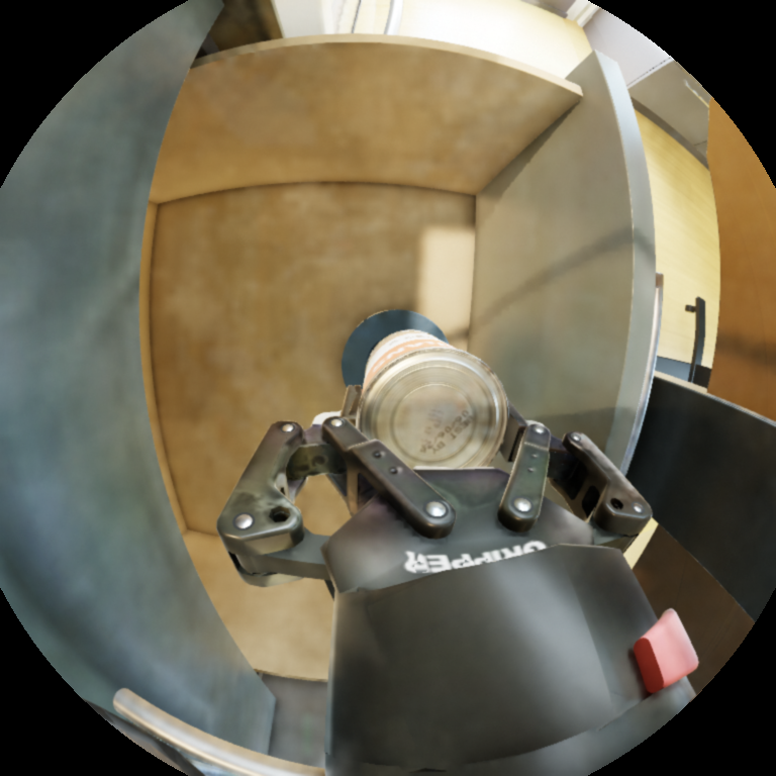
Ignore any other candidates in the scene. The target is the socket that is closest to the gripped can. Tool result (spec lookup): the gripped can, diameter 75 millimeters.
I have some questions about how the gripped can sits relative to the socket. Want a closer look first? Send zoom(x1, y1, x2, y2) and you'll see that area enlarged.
zoom(320, 240, 520, 440)
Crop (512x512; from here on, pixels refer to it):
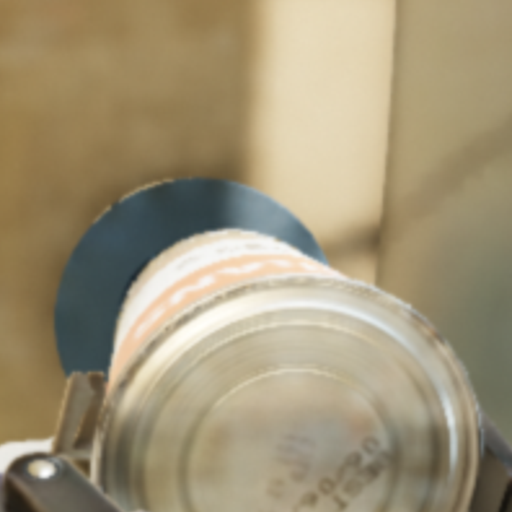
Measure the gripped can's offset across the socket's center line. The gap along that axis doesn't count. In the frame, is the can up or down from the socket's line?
It's up from the line in the frame.
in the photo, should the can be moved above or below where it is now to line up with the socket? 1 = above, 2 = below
2
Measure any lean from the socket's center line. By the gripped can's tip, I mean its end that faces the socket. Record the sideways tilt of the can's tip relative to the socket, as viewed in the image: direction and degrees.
Right, 2°
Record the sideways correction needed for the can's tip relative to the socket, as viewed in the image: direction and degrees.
Left, 2°
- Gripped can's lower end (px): [231, 346]
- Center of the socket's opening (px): [199, 323]
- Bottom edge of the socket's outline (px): [198, 403]
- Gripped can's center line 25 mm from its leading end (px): [240, 365]
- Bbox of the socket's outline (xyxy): [116, 241, 279, 403]
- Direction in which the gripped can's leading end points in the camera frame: [-0.03, -0.26, 0.97]
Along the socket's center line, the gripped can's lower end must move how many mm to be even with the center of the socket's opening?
Can't tell exactly from nearly end-on: probably 80 to 116 mm. A look from the side would settle it.
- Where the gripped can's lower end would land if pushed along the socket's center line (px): [200, 297]
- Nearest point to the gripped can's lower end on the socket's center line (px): [229, 383]
